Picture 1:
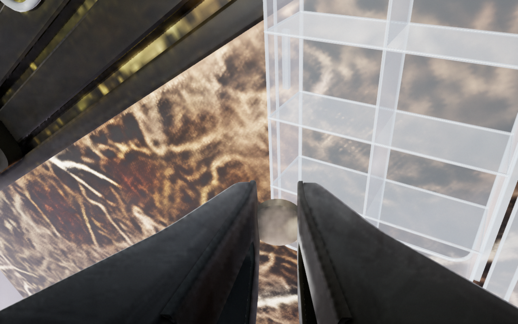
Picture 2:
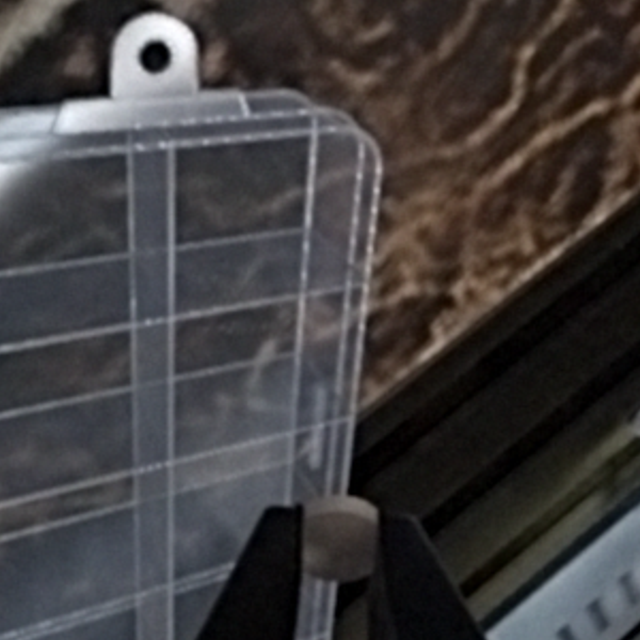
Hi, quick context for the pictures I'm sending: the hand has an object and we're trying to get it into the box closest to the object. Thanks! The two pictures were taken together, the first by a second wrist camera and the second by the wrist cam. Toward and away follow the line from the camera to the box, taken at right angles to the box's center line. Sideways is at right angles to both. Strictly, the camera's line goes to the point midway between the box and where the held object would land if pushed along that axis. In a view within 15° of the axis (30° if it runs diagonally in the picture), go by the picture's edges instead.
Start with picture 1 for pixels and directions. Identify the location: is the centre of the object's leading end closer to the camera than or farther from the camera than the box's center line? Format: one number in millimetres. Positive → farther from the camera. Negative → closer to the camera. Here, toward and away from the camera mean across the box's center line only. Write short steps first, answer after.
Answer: Picture 1: leading end at [278, 216], box at [319, 87]
Picture 2: leading end at [337, 524], box at [262, 499]
Let g be the gap along the axis, d the offset away from picture 1's camera, and s the offset to the right in picture 1
s ≈ 13.9 mm
In picture 1 it looks 26.7 mm out along the axis: 0.55 g + 0.83 d - 0.1 s = 26.7
In picture 2 it looks 7.4 mm out along the axis: 0.75 g - 0.34 d - 0.56 s = 7.4
Solving: g = 27.4 mm, d = 15.7 mm
Answer: 15.7
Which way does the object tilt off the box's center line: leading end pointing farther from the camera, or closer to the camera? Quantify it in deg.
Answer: 18° farther
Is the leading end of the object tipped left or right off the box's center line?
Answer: Left
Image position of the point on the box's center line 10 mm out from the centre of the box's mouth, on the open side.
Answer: [301, 103]
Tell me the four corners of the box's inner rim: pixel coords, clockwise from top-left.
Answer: [266, 33], [383, 50], [371, 141], [269, 117]
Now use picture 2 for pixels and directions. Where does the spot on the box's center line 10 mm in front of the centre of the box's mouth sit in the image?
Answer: [288, 543]
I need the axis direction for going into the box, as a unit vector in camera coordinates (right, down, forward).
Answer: [-0.43, -0.40, 0.81]
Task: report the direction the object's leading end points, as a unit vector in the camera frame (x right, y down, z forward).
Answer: [0.02, -0.46, 0.89]
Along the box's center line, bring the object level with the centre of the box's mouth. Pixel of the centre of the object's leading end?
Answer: [252, 397]
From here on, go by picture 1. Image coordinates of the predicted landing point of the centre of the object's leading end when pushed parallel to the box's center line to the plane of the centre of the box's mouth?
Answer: [325, 158]
